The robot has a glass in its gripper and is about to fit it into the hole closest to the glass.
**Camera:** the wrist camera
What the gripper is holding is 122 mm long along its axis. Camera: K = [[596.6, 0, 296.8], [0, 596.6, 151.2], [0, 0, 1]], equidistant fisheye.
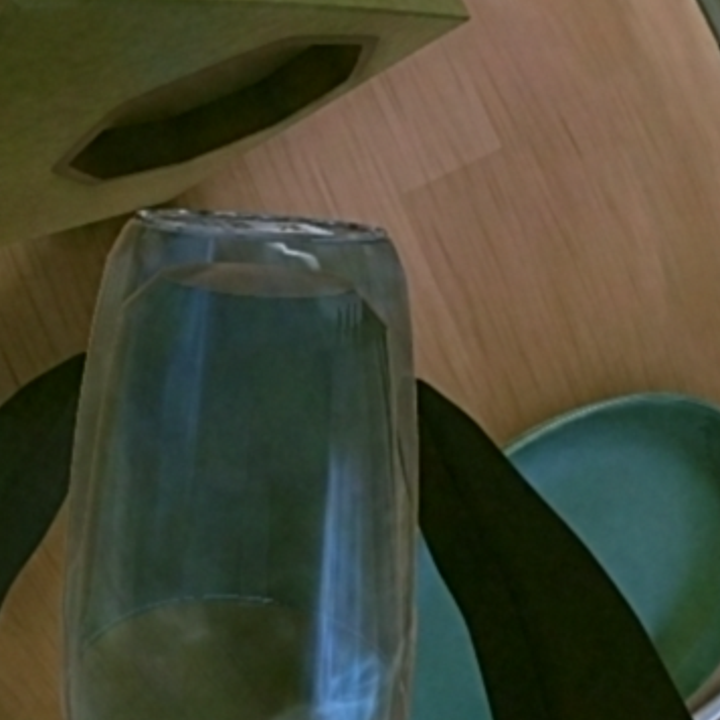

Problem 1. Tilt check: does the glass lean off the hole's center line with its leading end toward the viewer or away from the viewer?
toward

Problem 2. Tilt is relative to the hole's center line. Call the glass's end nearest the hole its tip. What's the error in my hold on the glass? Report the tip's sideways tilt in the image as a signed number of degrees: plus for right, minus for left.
26.3°

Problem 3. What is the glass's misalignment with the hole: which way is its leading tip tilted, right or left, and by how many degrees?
Right, 26.3 degrees

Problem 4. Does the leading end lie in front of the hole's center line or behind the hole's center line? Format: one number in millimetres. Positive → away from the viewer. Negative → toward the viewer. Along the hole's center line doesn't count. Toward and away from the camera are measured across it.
0.6

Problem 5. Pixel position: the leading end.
[259, 219]

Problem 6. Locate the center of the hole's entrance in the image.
[220, 117]

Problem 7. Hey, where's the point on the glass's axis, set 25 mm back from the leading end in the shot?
[252, 349]

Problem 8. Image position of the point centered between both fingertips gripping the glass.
[250, 386]

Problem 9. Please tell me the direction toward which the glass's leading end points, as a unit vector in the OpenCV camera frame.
[0.07, -1.00, 0.05]

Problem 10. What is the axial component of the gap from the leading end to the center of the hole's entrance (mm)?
20.6 mm

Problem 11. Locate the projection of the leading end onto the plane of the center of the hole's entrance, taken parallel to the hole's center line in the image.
[218, 119]

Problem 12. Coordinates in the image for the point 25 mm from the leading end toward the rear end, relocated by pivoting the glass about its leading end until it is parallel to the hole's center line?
[312, 342]
